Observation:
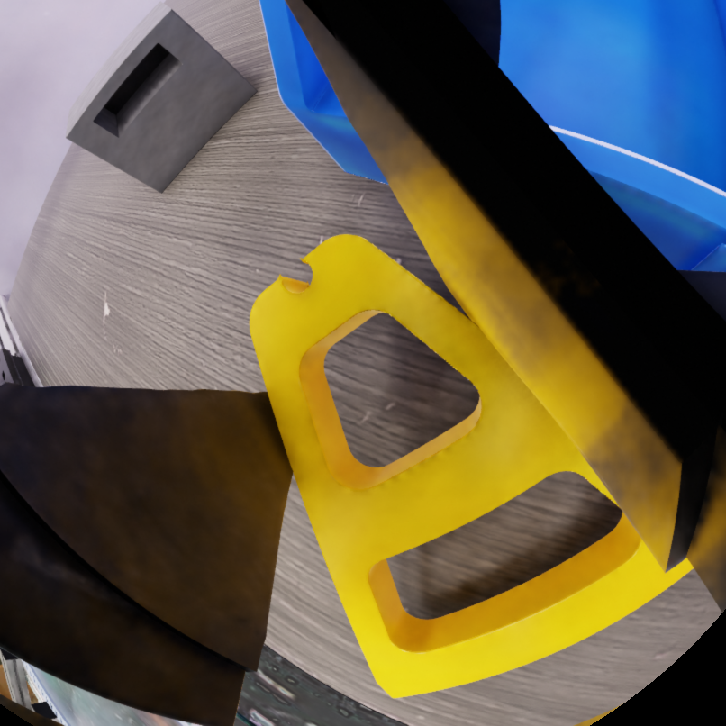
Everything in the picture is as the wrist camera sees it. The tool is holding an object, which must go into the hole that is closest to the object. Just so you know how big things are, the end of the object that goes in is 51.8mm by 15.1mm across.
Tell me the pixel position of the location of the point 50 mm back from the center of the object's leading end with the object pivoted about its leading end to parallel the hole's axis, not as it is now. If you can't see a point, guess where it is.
(421, 447)

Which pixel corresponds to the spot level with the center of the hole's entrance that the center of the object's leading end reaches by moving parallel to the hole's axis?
(177, 76)

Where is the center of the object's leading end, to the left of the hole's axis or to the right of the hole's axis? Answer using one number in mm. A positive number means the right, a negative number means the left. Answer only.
+24.4

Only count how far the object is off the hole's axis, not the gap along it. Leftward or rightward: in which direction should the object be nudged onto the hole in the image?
Leftward

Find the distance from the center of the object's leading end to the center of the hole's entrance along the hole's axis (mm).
156.1 mm

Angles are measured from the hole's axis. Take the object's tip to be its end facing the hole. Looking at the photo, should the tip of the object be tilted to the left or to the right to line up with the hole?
To the right.

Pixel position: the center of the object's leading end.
(303, 270)

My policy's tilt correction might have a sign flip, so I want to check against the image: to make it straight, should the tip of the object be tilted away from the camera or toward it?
The tip should be tilted away from the camera.

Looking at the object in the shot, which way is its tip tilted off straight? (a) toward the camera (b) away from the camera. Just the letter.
a

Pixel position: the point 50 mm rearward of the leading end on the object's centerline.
(418, 444)

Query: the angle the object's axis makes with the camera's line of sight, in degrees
69°

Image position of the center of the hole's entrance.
(136, 91)
